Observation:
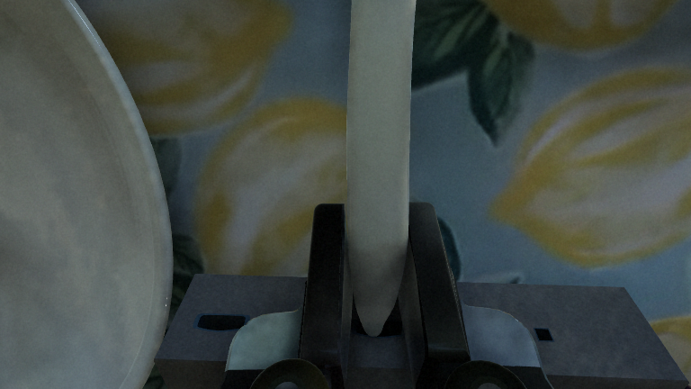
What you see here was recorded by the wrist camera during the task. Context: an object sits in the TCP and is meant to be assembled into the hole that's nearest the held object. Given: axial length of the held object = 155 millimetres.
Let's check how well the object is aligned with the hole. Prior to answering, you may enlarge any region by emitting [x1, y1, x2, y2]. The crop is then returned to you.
[290, 200, 460, 370]
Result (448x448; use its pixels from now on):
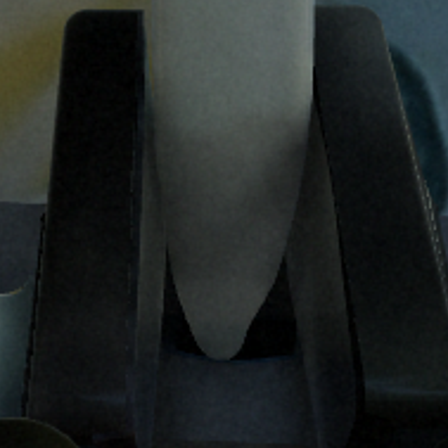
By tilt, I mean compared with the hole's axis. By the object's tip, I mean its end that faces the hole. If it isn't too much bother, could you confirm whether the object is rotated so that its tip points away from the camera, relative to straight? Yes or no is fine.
No
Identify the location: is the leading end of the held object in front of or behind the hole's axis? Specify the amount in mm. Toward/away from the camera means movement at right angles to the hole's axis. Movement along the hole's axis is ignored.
in front, 2 mm
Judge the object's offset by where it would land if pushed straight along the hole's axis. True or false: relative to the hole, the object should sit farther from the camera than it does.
True
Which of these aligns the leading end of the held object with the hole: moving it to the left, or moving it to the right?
right
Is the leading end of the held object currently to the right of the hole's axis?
no
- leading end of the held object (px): (219, 347)
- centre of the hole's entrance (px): (236, 338)
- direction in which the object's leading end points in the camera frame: [0.01, 0.83, 0.56]
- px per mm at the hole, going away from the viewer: 9.1
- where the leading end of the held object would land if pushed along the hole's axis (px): (218, 351)
